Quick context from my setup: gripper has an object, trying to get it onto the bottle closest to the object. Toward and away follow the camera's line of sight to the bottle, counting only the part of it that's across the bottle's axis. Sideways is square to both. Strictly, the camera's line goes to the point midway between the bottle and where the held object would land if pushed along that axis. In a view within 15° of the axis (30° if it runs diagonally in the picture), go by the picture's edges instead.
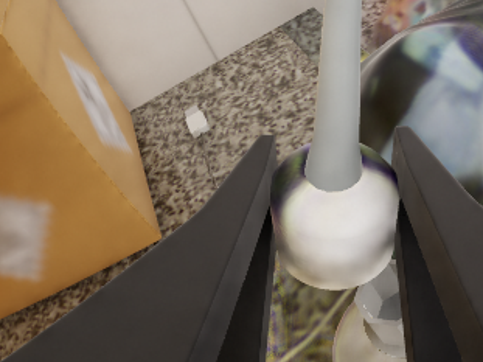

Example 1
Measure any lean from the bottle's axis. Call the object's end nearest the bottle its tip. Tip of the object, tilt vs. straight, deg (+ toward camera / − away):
-8°
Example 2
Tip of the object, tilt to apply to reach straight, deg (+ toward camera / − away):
8°
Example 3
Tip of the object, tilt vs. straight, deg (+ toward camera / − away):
-8°
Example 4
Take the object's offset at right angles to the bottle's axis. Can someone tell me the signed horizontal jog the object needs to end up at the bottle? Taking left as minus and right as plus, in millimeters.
+4.9 mm
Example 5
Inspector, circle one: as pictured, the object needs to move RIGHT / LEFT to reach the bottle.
Right
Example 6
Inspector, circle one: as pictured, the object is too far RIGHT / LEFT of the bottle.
Left
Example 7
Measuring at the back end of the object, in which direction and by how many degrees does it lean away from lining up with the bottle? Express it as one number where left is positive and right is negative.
-17°
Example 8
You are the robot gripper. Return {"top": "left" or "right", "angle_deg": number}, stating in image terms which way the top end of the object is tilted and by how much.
{"top": "right", "angle_deg": 17}
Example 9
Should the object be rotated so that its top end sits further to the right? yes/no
no
